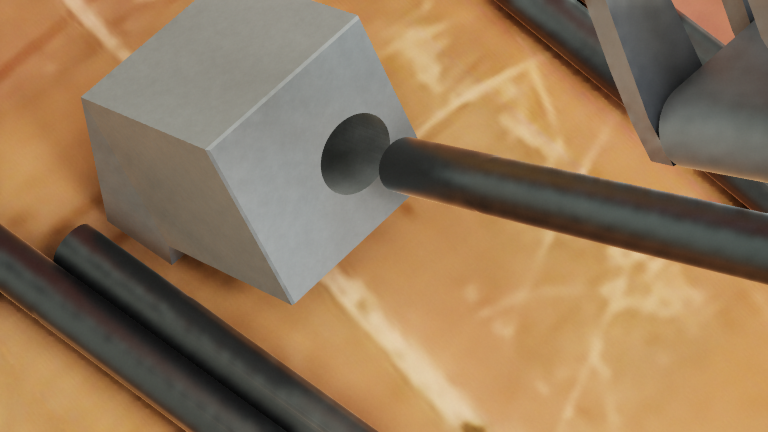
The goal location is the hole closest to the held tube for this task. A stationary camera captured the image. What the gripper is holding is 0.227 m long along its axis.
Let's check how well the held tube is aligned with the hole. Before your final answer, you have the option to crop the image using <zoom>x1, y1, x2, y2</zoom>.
<zoom>250, 0, 550, 300</zoom>
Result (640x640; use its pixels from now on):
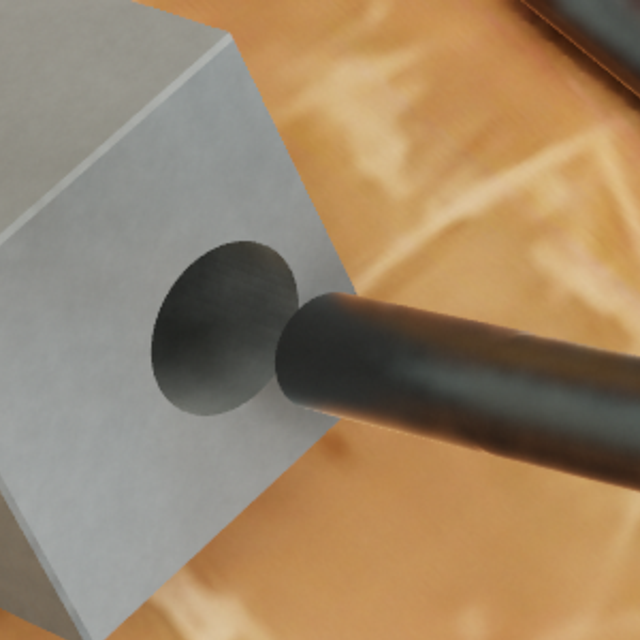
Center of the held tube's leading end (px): [326, 351]
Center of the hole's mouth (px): [225, 328]
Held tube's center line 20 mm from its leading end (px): [460, 381]
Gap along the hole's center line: 0.0123 m
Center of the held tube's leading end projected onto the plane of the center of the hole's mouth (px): [240, 317]
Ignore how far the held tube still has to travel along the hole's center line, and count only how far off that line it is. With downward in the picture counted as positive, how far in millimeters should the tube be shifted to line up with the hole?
+1.4 mm
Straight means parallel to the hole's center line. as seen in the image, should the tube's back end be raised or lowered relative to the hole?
it should be lowered.
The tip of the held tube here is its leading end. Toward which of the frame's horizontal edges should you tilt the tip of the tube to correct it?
Toward the top edge
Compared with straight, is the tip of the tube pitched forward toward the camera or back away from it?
The tip is pitched back away from the camera.
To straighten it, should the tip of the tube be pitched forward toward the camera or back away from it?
The tip should be pitched forward toward the camera.
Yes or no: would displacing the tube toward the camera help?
Yes
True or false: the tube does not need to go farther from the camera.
True
